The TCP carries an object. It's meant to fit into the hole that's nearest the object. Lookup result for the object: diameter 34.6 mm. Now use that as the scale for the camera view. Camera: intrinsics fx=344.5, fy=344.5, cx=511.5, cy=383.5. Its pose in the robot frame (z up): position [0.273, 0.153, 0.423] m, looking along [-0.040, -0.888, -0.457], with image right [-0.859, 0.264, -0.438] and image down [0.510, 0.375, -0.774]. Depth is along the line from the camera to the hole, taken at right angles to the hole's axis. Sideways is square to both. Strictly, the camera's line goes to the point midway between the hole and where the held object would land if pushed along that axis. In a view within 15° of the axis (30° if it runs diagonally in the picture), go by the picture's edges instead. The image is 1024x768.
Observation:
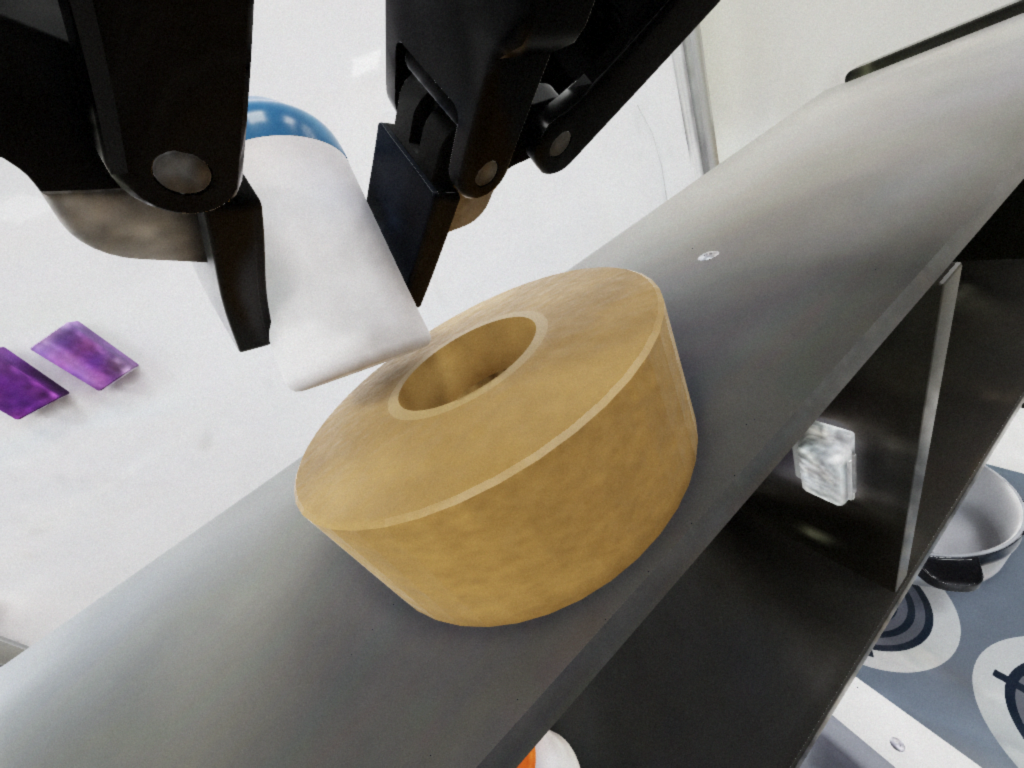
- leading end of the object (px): (367, 367)
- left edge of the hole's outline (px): (398, 402)
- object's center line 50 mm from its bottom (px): (275, 158)
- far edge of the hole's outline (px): (446, 344)
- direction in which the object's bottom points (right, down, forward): [0.34, 0.93, 0.17]
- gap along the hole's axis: 7 mm
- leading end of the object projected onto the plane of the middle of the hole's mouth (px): (384, 388)
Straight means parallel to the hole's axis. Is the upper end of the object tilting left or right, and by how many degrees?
Right, 13 degrees
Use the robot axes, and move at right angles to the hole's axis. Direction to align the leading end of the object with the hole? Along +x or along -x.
-x
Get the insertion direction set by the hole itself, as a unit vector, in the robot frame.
[0.00, 0.00, -1.00]
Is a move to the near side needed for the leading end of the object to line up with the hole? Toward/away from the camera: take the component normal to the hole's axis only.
yes
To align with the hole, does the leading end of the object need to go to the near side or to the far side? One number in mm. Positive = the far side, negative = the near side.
-15
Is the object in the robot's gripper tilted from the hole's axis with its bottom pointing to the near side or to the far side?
near side
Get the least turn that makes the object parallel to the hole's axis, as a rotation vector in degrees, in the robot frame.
[-17, 10, 0]
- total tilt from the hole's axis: 20°
